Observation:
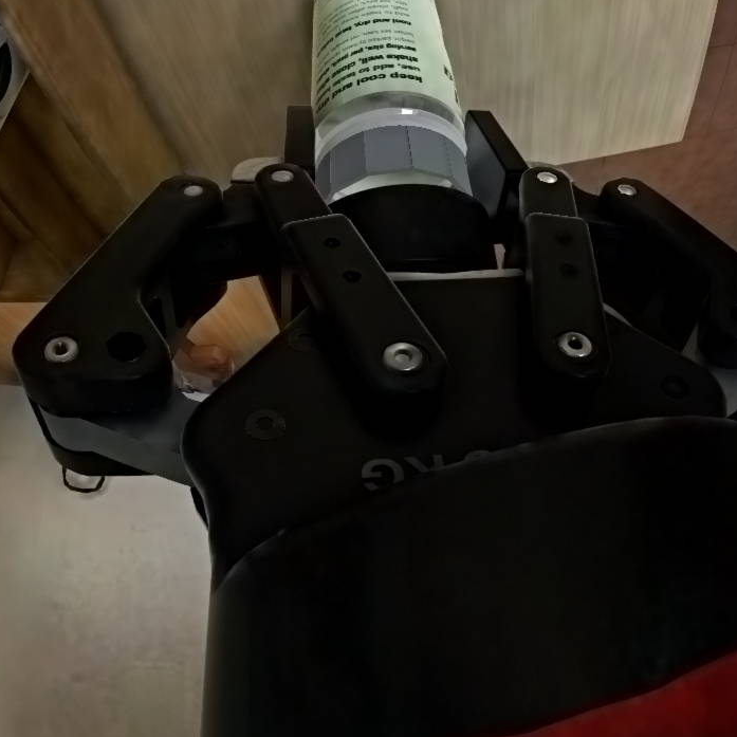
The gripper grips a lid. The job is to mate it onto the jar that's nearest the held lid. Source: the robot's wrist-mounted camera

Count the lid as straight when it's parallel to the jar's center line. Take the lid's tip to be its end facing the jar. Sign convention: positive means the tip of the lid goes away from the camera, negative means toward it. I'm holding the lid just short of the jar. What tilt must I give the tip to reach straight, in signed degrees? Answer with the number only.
6
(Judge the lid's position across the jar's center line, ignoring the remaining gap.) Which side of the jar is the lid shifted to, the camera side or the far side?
The camera side, 2.0 mm.
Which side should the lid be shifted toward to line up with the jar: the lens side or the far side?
the far side
